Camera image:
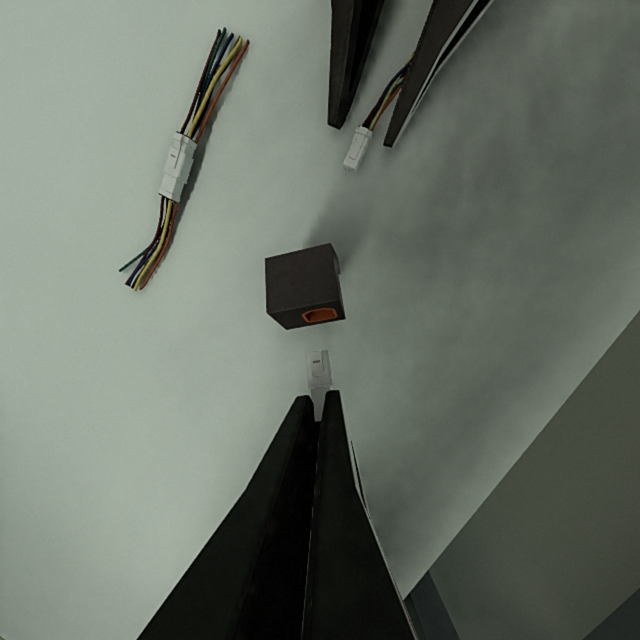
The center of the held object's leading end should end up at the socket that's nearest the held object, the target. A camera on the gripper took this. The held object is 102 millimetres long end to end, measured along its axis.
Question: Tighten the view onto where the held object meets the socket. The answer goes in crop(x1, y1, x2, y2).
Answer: crop(250, 290, 390, 430)
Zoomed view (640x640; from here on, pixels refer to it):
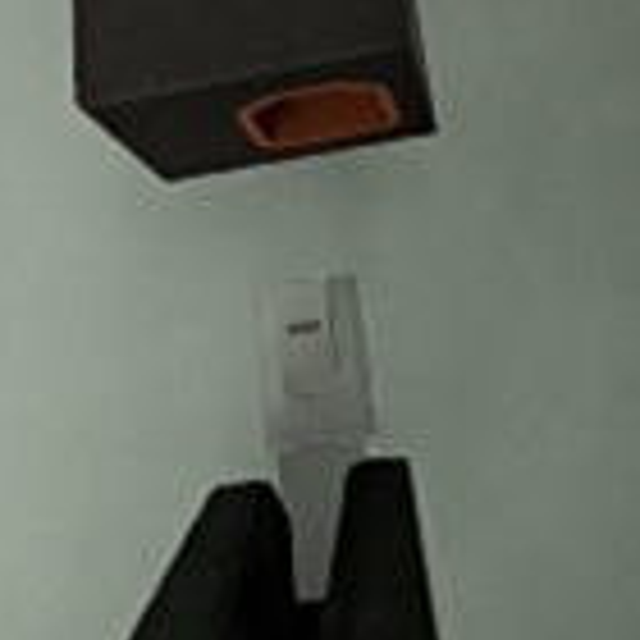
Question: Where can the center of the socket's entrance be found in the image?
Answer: x=320, y=118
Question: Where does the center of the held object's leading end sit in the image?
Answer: x=309, y=288
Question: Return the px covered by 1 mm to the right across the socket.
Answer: 10.9
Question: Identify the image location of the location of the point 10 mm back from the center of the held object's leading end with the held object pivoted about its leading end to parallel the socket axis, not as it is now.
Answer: x=322, y=398
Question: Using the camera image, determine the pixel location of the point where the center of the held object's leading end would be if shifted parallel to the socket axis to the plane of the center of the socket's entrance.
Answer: x=293, y=145
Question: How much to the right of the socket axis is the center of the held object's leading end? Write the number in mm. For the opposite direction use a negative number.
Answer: -2.8
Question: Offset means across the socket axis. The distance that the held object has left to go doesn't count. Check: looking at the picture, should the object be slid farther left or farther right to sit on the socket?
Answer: Farther right
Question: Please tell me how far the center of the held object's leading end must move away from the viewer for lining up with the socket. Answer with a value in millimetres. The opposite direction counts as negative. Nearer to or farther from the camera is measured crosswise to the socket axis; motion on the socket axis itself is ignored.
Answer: -6.1
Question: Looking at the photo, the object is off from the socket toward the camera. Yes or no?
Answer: No
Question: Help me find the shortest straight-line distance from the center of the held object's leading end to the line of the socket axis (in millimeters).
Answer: 6.7 mm
